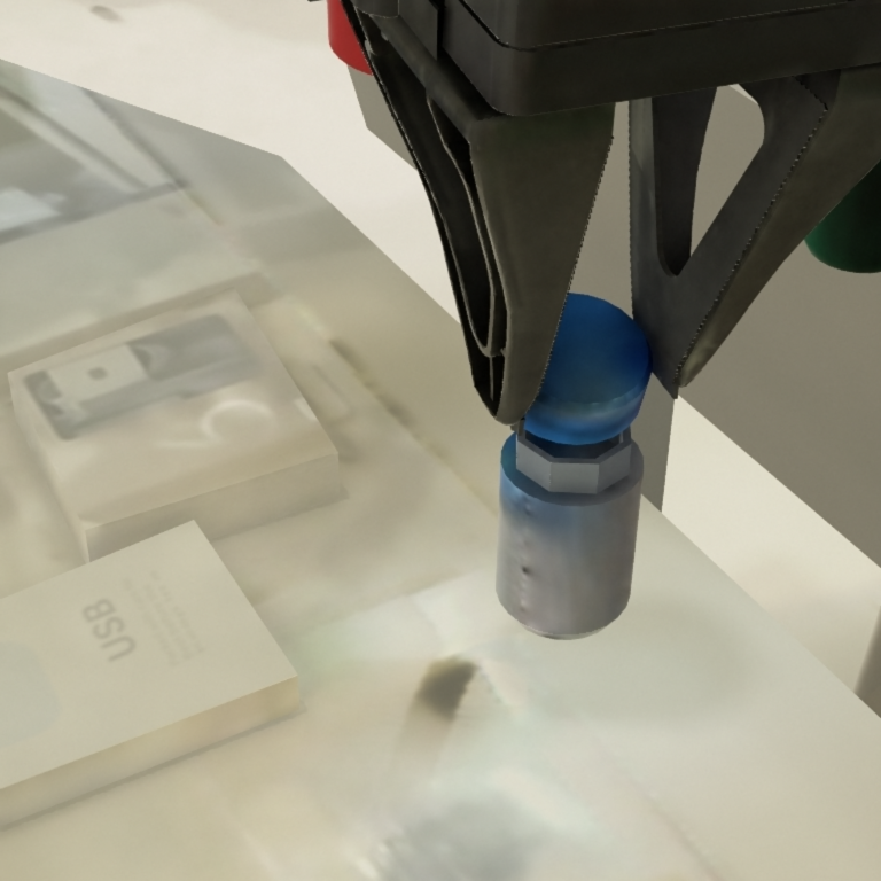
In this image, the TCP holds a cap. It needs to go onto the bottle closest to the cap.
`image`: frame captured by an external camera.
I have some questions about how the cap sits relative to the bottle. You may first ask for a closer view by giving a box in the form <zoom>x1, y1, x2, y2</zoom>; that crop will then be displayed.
<zoom>450, 270, 690, 510</zoom>
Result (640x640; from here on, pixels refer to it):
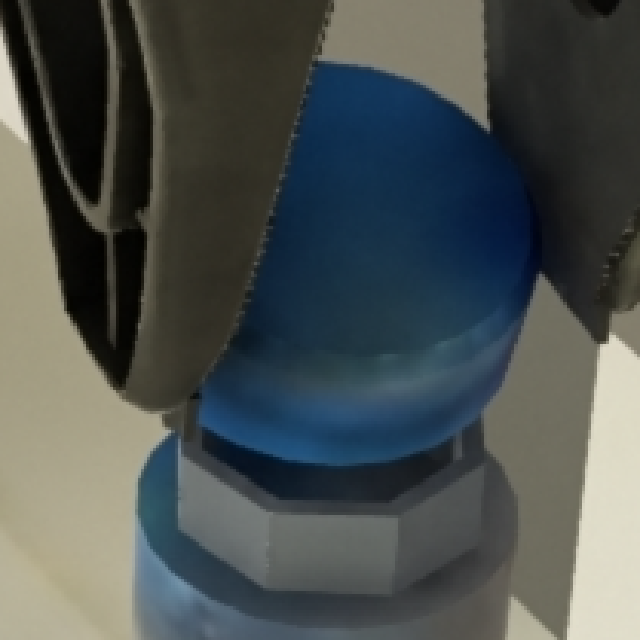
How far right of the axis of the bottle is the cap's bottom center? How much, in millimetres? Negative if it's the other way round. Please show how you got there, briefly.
Bottom at (315, 303), bottle at (330, 418)
Gap along the axis ≈ 7.0 mm
Pushed straight on, it lands at (309, 390)
Its miss has a component of 23.2 px left
Scale that way ≈ 15.54 px/mm
Offset = 23.2 / 15.54 = 1.5 mm
Answer: -1.5
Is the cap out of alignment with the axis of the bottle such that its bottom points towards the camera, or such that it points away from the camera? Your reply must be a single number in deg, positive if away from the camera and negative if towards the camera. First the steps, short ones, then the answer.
Bottom at (315, 303)
10 mm back along its center line: (342, 203)
If it were straight, that would be at (324, 176)
The difference has a component of 21.3 px towards the camera
At about 9.3 px/mm, that's 21.3 / 9.3 = 2.3 mm
Its rear end leans asin(2.3 / 10) = 13° that way, so its bottom points away from the camera
Answer: 13
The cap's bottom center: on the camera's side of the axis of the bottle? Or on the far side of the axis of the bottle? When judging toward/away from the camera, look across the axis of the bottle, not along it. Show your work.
Bottom at (315, 303), bottle at (330, 418)
Gap along the axis ≈ 7.0 mm
Pushed straight on, it lands at (309, 390)
Its miss has a component of 27.4 px away from the camera
Scale that way ≈ 9.53 px/mm
Offset = 27.4 / 9.53 = 2.9 mm
Answer: Far side
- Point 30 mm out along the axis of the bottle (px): (359, 31)
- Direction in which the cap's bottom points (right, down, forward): [-0.11, 0.60, 0.79]
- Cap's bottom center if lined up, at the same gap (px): (337, 332)
